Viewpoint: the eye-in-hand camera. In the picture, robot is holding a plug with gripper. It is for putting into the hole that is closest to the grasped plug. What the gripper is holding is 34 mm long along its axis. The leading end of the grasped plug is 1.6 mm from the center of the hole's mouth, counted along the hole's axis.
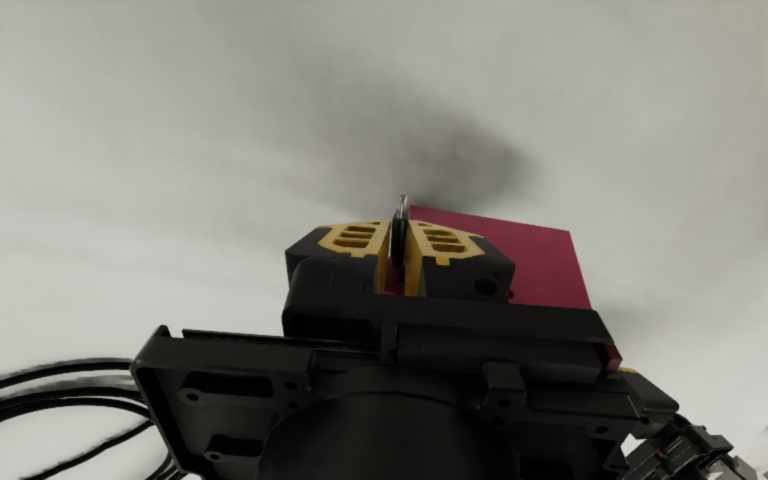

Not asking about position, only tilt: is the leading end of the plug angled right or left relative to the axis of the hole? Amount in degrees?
0°
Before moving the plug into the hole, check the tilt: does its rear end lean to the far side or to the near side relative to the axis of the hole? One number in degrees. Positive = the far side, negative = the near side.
-1
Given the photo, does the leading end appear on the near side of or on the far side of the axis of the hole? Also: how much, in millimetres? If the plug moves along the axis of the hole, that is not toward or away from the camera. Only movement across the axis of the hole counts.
Far side, 3 mm
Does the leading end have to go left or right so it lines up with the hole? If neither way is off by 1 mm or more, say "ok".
Right
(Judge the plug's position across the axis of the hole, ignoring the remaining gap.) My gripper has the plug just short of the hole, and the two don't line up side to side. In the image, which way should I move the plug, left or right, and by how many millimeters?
Right, 3 mm
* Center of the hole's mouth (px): (403, 273)
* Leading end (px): (397, 265)
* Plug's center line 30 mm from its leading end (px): (401, 207)
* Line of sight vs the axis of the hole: 52°
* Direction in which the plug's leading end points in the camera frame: [-0.05, 0.82, 0.57]
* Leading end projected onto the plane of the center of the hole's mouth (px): (396, 268)
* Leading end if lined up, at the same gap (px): (404, 270)
